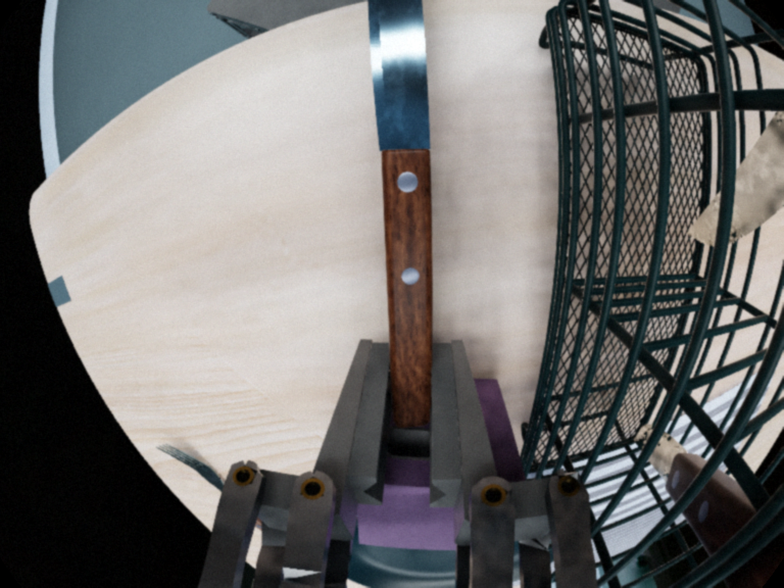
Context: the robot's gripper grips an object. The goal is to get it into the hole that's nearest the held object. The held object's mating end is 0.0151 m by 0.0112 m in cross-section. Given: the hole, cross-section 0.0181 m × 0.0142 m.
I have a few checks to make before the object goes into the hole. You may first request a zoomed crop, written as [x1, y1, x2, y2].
[310, 270, 500, 460]
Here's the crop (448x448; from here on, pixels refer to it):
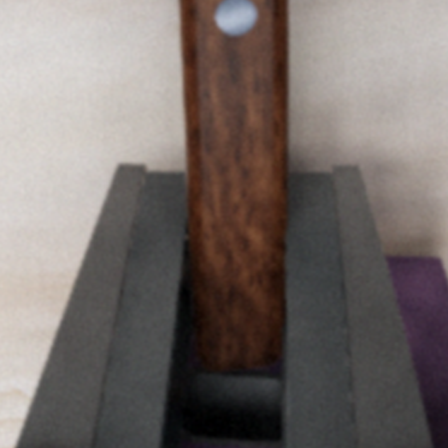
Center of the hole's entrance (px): x=237, y=406
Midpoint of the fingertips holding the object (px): x=238, y=228
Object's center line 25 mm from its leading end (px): x=237, y=239
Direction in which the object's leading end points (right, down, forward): [0.04, 0.93, 0.37]
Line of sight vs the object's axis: 46 deg
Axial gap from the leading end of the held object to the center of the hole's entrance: 1.1 mm
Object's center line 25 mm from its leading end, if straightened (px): x=252, y=240
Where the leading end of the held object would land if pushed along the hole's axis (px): x=237, y=361

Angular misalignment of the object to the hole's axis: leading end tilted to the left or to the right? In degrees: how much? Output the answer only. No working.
Right, 5 deg

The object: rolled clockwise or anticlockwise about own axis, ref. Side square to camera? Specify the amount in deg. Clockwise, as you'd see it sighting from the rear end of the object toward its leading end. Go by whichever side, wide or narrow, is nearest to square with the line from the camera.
Anticlockwise, 5 deg

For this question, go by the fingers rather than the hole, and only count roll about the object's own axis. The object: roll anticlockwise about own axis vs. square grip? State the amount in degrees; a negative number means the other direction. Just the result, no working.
7

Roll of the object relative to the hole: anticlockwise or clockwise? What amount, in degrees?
Anticlockwise, 8 deg

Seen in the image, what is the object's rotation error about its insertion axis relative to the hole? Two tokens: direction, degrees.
anticlockwise 8

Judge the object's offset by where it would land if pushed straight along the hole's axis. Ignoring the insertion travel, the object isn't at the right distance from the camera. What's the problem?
It's too far from the camera.

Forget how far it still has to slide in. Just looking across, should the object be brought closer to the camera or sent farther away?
closer
